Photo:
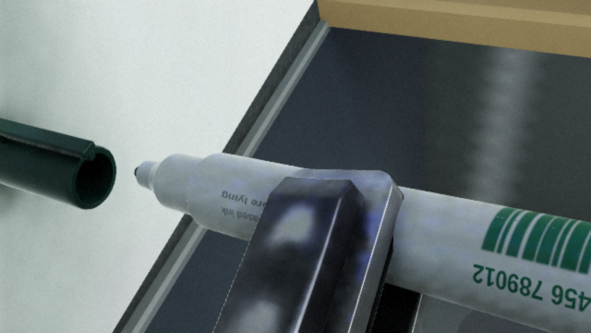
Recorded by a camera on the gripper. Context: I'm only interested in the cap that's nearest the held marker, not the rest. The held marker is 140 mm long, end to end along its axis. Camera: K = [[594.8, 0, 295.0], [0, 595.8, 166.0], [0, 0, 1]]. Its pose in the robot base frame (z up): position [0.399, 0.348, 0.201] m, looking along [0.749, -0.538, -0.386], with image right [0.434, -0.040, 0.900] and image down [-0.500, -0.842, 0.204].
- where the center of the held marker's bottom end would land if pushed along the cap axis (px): [98, 161]
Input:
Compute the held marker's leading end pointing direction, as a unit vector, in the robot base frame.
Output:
[0.21, -0.19, -0.96]
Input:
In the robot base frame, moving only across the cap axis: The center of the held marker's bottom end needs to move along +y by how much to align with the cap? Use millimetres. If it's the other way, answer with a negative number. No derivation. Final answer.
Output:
-3.8
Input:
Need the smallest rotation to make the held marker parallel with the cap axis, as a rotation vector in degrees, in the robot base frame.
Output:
[11, 12, 0]
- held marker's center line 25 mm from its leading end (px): [201, 187]
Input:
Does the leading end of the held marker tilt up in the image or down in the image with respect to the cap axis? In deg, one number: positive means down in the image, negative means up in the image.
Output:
0
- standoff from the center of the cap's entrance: 13.2 mm
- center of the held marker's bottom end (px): [137, 171]
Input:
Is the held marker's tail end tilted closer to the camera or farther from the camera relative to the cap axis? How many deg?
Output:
16° closer
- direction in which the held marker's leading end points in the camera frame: [-0.76, -0.14, 0.63]
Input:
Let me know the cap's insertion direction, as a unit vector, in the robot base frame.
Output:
[0.00, 0.00, -1.00]
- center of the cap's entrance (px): [94, 178]
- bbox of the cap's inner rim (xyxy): [75, 152, 112, 203]
